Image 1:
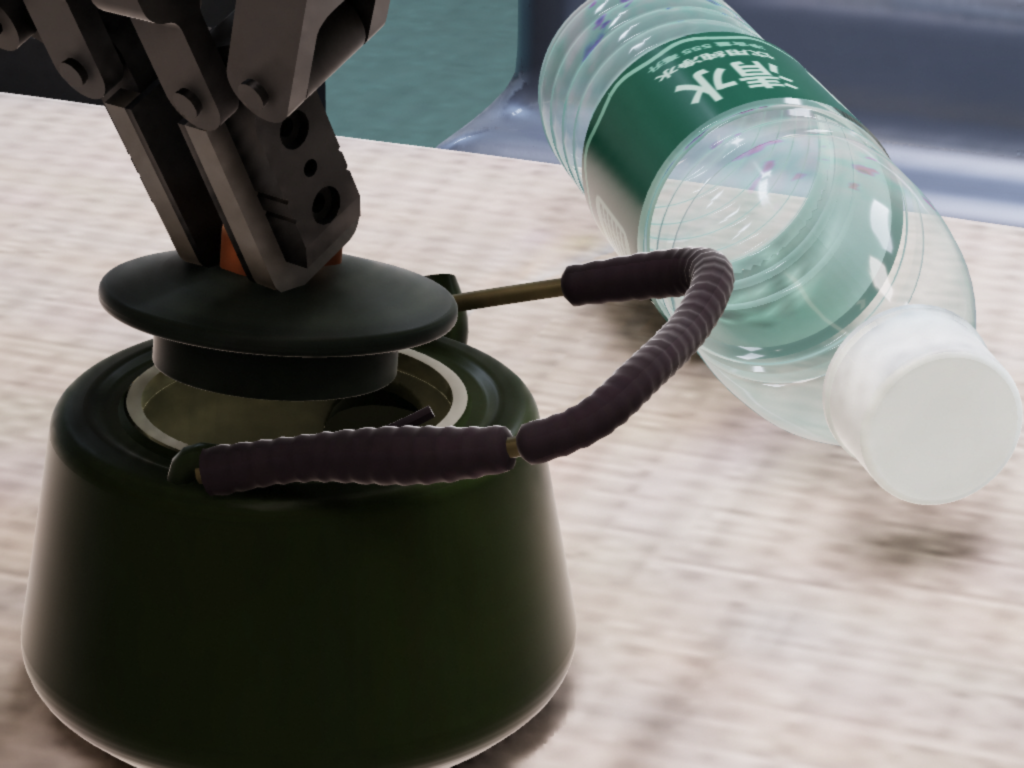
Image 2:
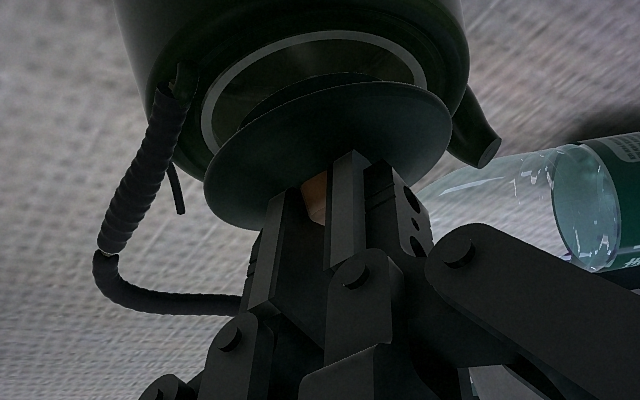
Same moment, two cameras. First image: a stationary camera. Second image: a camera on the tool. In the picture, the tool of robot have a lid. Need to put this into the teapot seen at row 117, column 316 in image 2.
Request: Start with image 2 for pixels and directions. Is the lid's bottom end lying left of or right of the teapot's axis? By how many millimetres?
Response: 0 mm
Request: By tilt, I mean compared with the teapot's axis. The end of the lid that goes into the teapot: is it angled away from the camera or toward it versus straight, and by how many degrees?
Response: Toward the camera, 6°
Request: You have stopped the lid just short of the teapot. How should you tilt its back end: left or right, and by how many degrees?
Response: Left, 5°
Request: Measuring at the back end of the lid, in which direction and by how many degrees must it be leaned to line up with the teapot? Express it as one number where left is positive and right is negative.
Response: +5°
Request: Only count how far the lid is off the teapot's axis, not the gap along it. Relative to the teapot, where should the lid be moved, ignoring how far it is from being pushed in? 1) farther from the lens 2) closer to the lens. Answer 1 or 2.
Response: 1
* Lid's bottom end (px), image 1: (274,366)
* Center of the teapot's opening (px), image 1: (297,395)
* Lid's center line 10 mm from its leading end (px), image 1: (278,309)
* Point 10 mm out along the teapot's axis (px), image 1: (296,342)
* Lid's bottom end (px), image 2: (316,127)
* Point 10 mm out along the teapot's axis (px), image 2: (323,147)
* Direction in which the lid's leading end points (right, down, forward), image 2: [-0.28, -0.86, 0.42]
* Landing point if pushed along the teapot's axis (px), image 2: (312,107)
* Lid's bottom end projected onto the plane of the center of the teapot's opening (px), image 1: (275,399)
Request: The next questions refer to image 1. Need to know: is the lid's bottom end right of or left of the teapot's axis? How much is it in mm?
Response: Left, 4 mm
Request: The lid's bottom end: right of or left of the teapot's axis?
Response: Left
